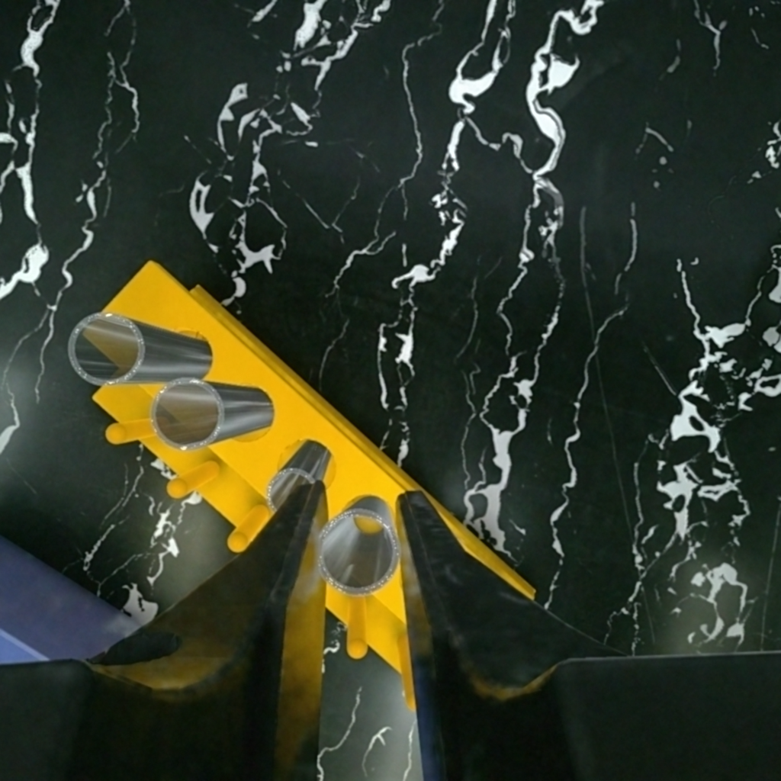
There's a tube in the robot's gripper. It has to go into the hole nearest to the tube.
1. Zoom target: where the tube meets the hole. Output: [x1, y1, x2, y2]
[300, 430, 440, 570]
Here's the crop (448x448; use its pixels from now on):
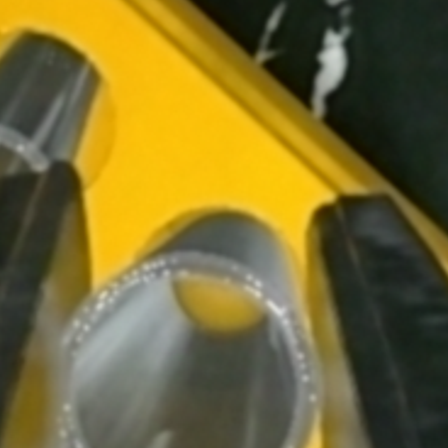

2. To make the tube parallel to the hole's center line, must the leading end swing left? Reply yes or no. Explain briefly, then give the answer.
Leading end at [227, 272]
50 mm back along its center line: [219, 295]
If it were straight, that would be at [238, 361]
The difference has a component of 18.9 px left
At about 10.06 px/mm, that's 18.9 / 10.06 = 1.9 mm
Its rear end leans asin(1.9 / 50) = 2° that way, so its leading end points right
So: yes

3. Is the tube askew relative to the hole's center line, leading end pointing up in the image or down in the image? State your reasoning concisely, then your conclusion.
Leading end at [227, 272]
50 mm back along its center line: [219, 295]
If it were straight, that would be at [238, 361]
The difference has a component of 65.5 px up in the image
At about 10.11 px/mm, that's 65.5 / 10.11 = 6.5 mm
Its rear end leans asin(6.5 / 50) = 7° that way, so its leading end points down in the image
So: down

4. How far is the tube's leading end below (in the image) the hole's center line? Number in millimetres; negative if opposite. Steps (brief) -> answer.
Leading end at [227, 272], hole at [217, 297]
Gap along the axis ≈ 1.9 mm
Pushed straight in, it lands at [227, 269]
Its miss has a component of 27.6 px up in the image
Scale that way ≈ 8.23 px/mm
Offset = 27.6 / 8.23 = 3.4 mm
So: -3.4
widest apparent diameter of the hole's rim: 183 px
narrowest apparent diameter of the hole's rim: 178 px
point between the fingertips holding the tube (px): [188, 166]
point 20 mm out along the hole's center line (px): [219, 330]
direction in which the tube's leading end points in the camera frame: [-0.01, 0.13, 0.99]
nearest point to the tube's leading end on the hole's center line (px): [217, 300]
